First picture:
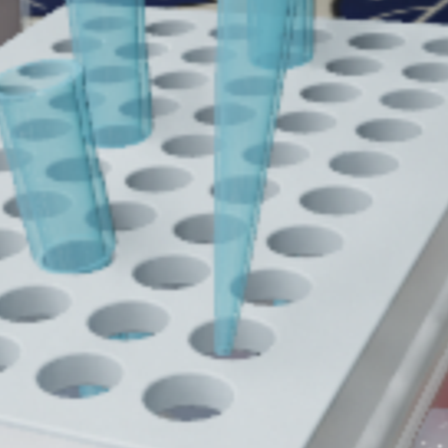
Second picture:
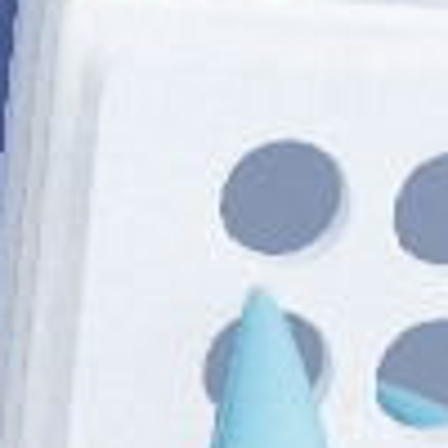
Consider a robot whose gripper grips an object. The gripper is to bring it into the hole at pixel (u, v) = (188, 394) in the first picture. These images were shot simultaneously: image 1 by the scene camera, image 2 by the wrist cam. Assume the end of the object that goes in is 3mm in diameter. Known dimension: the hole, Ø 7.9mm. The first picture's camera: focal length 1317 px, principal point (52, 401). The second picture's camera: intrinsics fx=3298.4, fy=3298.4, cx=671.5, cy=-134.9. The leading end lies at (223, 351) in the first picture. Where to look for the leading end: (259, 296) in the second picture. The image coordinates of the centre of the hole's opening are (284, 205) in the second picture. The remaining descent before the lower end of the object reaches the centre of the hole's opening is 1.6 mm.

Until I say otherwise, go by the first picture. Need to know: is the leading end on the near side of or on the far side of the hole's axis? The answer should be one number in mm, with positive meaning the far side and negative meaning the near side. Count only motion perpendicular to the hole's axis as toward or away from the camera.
+4.4
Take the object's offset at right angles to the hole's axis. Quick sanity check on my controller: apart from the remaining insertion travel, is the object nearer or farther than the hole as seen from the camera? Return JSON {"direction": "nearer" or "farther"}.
{"direction": "farther"}
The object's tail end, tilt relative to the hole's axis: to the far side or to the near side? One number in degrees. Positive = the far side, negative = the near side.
-1
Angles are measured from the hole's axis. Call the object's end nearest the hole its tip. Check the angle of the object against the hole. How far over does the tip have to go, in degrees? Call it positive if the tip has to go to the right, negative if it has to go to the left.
+6°
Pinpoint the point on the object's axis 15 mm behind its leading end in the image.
(238, 196)
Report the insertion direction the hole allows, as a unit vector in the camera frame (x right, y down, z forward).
[0.09, 0.84, 0.54]
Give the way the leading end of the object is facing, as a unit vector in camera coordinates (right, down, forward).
[-0.01, 0.83, 0.56]
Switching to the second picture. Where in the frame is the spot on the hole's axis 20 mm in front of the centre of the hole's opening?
(330, 281)
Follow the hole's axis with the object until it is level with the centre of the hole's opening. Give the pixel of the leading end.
(256, 290)
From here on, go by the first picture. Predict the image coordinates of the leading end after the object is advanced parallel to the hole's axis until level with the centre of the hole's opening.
(224, 366)
